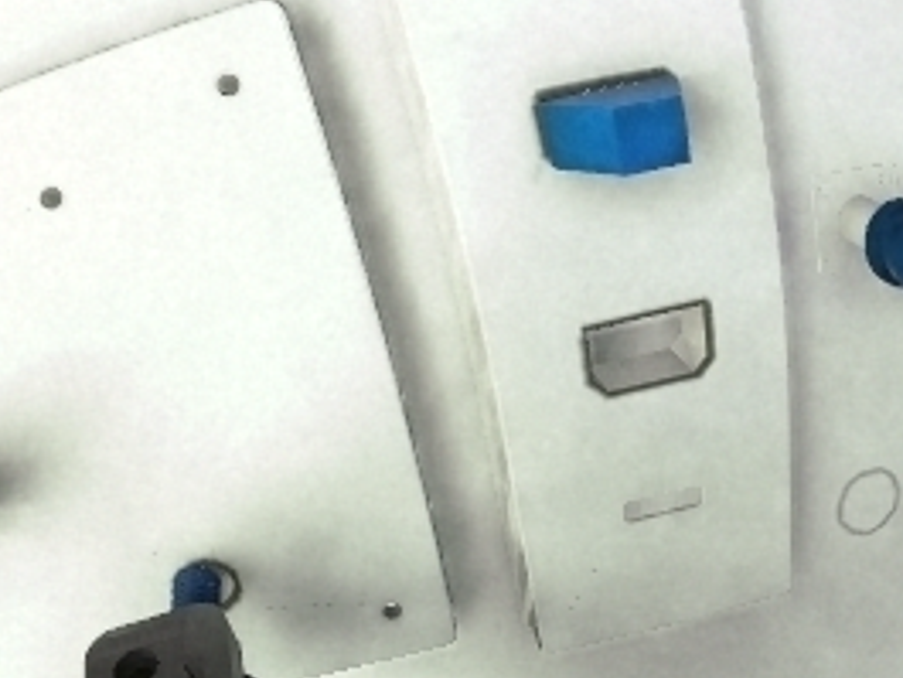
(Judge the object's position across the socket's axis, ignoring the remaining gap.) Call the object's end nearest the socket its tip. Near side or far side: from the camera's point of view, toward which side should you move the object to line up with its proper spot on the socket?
Far side
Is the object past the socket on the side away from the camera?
No
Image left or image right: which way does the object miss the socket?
Image left
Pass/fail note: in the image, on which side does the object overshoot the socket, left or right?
Left
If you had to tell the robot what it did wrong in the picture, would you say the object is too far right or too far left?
I'd say it's too far left.
